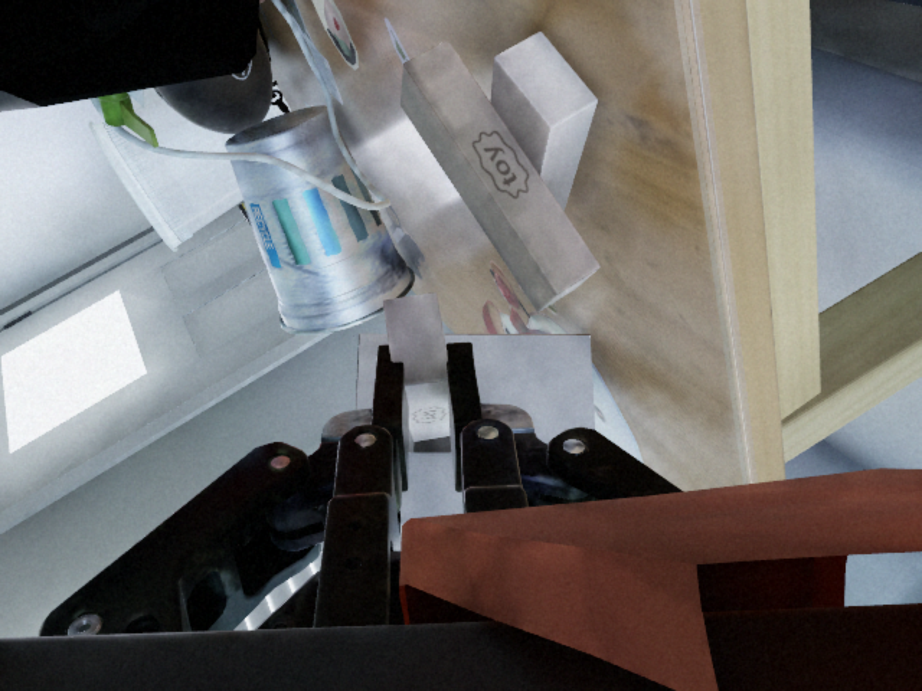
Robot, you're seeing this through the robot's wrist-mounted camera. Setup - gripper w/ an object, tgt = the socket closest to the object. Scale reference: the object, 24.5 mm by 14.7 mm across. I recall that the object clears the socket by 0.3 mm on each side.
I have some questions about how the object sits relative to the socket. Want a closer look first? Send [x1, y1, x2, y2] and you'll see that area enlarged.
[340, 320, 520, 500]
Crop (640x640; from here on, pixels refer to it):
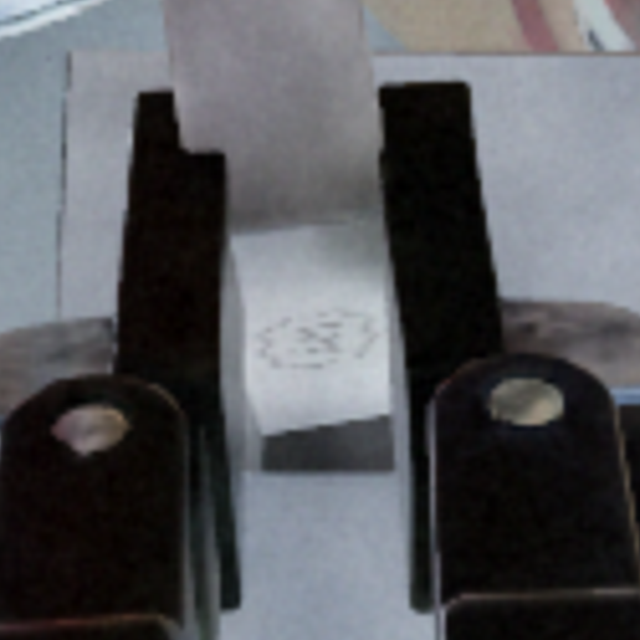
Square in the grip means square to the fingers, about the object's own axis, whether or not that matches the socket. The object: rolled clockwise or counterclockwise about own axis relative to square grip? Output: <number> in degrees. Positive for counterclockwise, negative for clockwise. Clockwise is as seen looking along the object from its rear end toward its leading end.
+6
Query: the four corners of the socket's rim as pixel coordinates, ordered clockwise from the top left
x=248, y=229, x=398, y=230, x=396, y=474, x=243, y=473
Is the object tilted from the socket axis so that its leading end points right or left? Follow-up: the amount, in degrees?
0°
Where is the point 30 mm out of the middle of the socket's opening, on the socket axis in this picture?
x=311, y=280
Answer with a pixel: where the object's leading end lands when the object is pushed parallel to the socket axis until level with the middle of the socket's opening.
x=316, y=320
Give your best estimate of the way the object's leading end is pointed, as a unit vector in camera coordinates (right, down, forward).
[0.00, 0.31, 0.95]
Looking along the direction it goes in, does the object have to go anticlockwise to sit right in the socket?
No
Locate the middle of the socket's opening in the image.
x=321, y=350
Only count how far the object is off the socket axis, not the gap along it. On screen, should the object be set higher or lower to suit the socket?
lower
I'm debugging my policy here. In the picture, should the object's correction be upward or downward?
Downward
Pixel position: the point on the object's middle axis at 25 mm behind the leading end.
x=302, y=240
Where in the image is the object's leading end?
x=314, y=304
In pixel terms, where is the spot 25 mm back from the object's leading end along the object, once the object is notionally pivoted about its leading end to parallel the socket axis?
x=304, y=240
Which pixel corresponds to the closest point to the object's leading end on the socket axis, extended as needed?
x=319, y=334
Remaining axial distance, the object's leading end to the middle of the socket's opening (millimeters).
Can't tell exactly when looking along the axis: about 0 to 12 mm. A look from the side would help.
